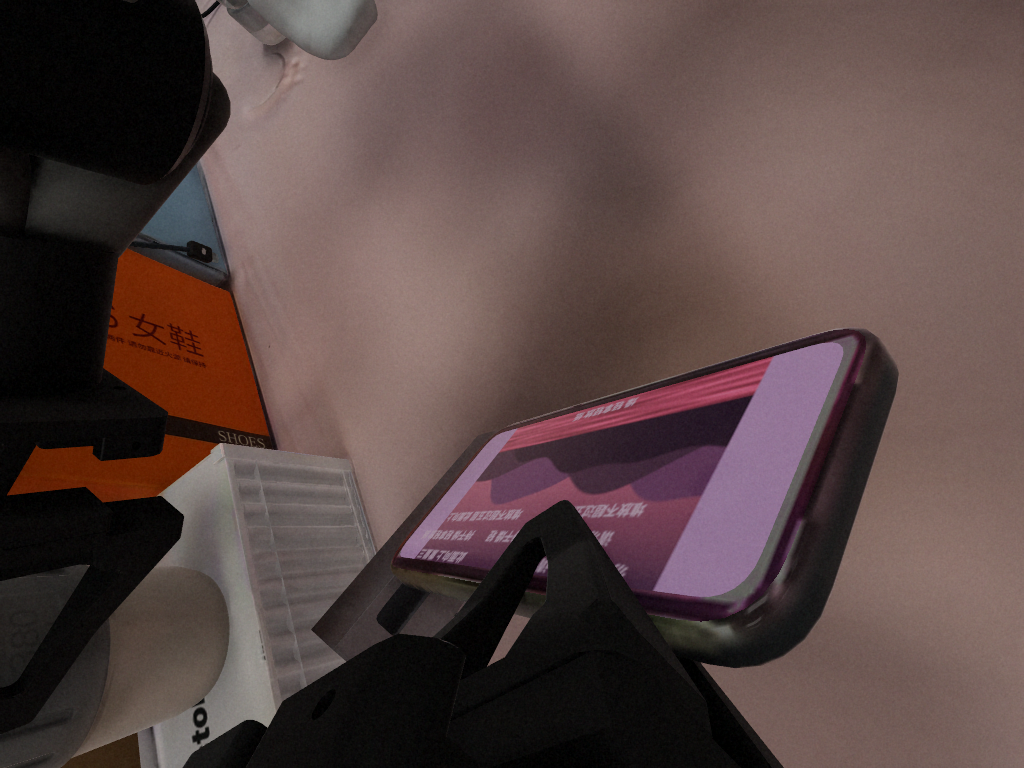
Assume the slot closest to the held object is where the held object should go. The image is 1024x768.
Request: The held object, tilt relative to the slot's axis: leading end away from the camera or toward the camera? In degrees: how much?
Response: 1° toward
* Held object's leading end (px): [450, 500]
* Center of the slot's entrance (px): [450, 544]
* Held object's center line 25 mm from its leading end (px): [477, 497]
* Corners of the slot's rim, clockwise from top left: [497, 464], [514, 483], [395, 638], [373, 618]
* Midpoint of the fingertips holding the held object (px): [564, 531]
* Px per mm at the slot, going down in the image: 2.5
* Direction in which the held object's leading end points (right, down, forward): [-0.51, 0.21, 0.84]
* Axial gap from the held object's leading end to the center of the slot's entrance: 1 mm
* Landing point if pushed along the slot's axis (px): [449, 500]
